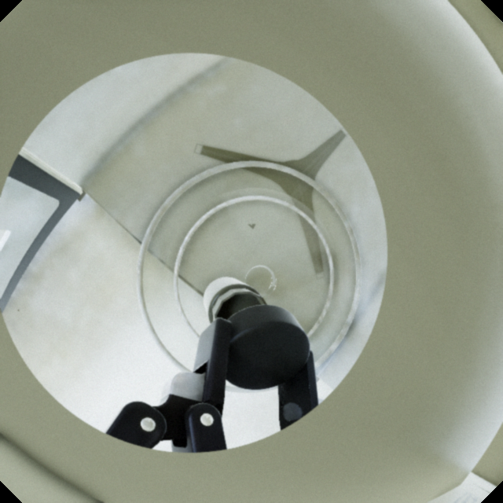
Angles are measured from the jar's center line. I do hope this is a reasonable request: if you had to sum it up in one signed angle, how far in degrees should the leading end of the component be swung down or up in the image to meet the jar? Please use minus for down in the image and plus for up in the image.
-18°

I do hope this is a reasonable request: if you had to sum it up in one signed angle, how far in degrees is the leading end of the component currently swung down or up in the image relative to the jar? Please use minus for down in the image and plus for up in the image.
+18°

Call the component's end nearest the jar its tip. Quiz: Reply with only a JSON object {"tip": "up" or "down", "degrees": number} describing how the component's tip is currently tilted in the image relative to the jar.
{"tip": "up", "degrees": 18}

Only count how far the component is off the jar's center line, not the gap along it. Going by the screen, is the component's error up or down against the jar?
The error is down on the screen.

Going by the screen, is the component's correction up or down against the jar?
The correction is up on the screen.
